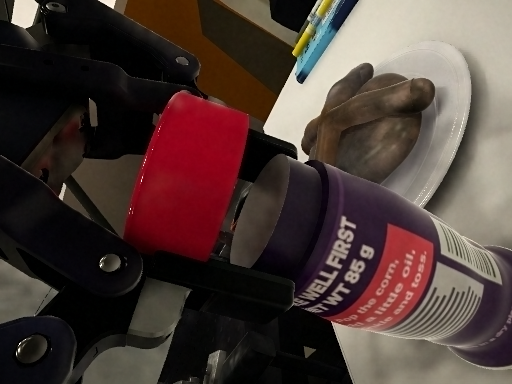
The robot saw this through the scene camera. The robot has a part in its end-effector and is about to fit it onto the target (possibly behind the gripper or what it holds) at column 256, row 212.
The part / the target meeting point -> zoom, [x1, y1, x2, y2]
[100, 50, 380, 330]
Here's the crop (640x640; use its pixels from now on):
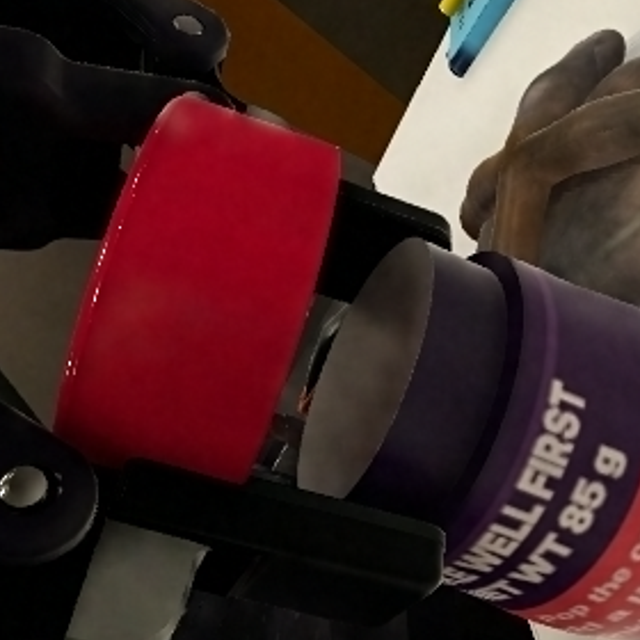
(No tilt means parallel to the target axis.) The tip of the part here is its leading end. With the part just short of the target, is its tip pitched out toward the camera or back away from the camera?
Out toward the camera
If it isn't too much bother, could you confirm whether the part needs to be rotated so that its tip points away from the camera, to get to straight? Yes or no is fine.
Yes
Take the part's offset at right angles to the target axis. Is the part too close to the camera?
Yes.
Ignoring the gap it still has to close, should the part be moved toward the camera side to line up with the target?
No
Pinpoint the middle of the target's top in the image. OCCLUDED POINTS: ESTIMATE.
(357, 371)
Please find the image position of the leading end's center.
(275, 329)
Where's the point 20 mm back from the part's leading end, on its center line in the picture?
(126, 283)
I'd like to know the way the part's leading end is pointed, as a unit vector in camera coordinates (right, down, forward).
[0.93, 0.30, 0.21]
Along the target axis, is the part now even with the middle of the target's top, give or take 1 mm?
no
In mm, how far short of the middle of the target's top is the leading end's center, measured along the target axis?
13.8 mm
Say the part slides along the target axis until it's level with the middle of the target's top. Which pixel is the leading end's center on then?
(366, 366)
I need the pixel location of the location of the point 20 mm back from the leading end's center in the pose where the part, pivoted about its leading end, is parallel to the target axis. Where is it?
(130, 271)
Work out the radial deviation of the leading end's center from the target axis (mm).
3.3 mm
